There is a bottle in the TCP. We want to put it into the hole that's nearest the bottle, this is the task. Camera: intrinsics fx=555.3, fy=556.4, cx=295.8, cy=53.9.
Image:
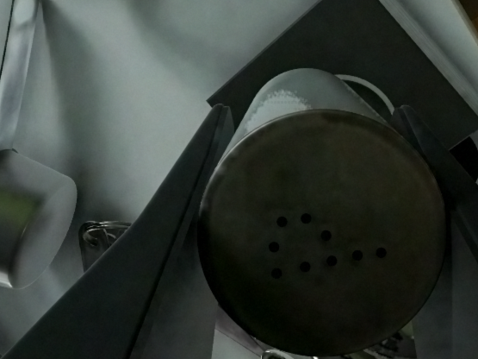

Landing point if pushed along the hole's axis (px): (324, 102)
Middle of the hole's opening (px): (342, 130)
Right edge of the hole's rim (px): (395, 135)
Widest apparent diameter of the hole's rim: 106 px
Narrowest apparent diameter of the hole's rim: 98 px
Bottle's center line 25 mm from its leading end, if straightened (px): (280, 162)
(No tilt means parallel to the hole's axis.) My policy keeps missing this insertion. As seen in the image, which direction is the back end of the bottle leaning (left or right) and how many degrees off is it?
Right, 15 degrees
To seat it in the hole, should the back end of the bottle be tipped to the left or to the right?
left
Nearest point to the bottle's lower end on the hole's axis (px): (326, 160)
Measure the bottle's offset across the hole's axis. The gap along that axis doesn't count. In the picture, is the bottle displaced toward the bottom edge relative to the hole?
No
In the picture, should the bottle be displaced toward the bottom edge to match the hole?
Yes
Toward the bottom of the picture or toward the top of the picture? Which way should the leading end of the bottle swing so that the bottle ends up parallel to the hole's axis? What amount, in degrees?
9° up
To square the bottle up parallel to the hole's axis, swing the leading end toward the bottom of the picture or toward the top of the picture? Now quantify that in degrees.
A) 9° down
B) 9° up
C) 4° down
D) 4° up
B
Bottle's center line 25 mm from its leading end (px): (309, 147)
